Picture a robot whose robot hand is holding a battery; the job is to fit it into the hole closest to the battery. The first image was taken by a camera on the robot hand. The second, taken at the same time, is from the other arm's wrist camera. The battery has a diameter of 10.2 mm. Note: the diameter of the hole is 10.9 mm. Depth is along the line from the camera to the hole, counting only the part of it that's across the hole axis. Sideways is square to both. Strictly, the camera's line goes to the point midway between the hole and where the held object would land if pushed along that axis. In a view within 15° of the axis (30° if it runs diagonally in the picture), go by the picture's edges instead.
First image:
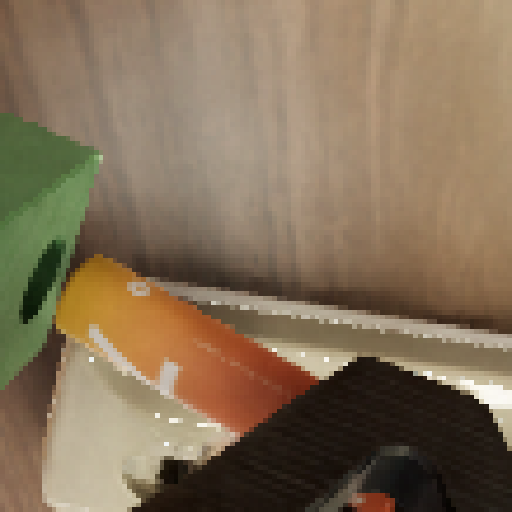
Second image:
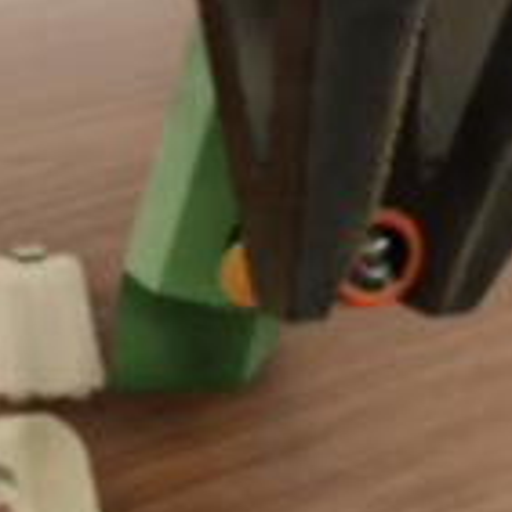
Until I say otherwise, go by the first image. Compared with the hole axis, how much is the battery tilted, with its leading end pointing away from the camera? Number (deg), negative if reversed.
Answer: 7
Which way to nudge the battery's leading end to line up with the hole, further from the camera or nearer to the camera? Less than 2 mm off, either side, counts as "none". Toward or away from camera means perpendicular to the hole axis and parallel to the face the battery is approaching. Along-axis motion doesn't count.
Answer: Nearer
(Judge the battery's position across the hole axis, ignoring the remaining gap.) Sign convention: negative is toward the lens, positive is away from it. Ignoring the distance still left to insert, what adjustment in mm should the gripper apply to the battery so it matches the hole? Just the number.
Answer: -3.3
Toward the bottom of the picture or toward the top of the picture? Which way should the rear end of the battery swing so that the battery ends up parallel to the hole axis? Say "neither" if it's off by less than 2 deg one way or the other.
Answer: Up
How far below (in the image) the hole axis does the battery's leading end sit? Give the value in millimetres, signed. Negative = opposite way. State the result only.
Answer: -0.5
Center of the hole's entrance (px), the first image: (42, 279)
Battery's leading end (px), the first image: (77, 291)
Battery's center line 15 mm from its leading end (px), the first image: (186, 354)
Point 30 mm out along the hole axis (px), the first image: (285, 387)
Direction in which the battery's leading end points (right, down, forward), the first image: [-0.82, -0.49, 0.29]
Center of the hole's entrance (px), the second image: (259, 249)
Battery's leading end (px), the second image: (252, 272)
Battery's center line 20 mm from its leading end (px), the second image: (300, 266)
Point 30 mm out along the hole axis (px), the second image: (332, 277)
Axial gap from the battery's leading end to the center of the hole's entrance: 3.6 mm
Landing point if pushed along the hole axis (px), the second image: (245, 268)
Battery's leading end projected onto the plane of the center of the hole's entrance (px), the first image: (50, 279)
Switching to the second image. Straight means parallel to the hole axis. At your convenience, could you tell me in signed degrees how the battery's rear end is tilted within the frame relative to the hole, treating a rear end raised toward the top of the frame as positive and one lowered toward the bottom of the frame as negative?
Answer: +9°
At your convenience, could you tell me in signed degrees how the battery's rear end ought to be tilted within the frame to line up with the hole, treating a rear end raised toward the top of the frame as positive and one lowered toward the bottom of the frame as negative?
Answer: -9°
